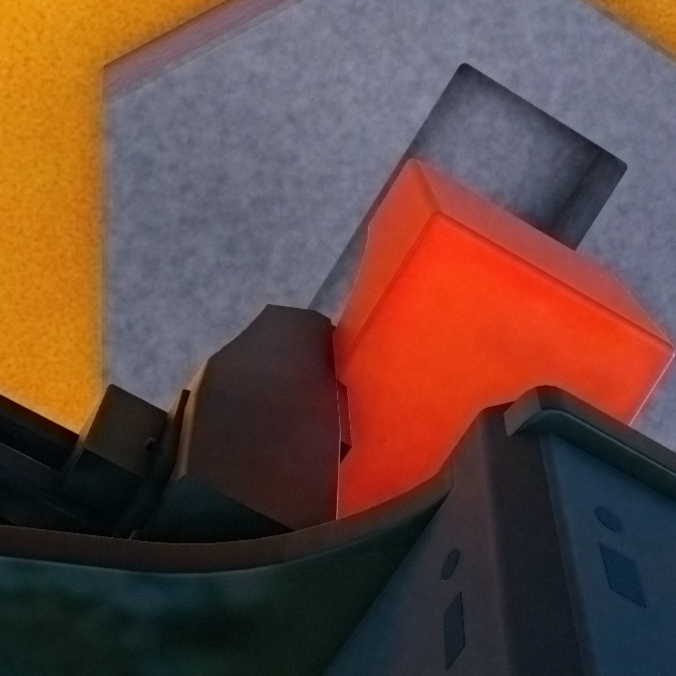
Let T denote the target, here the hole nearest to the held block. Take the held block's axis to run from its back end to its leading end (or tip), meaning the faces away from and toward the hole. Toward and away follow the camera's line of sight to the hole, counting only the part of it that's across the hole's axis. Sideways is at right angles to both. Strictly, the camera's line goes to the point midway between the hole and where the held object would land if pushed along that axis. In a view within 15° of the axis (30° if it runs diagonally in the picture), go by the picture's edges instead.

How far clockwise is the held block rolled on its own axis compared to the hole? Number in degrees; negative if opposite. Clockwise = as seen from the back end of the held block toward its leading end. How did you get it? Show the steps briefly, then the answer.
Across its leading end, its midline runs from [282, 362] to [489, 473]
Matched to the hole, that would run from [283, 361] to [488, 475]
So it's rolled about 1° anticlockwise
Final answer: -1

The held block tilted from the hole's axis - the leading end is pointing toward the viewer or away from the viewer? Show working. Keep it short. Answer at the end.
If it were straight, the held block would be seen about 25° from end-on
It's seen about 21° from end-on
Its back end leans 25 - 21 = 4° toward the viewer, so its leading end points away from the viewer
Final answer: away

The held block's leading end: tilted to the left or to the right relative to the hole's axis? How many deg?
right, 4°
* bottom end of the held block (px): [387, 419]
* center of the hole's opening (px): [437, 288]
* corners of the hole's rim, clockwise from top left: [462, 60], [629, 165], [414, 502], [239, 415]
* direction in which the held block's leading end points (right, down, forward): [-0.14, -0.18, 0.97]
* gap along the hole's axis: 31.7 mm
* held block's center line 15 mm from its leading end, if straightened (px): [412, 473]
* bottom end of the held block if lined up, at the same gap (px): [493, 369]
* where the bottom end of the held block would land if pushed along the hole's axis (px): [347, 330]
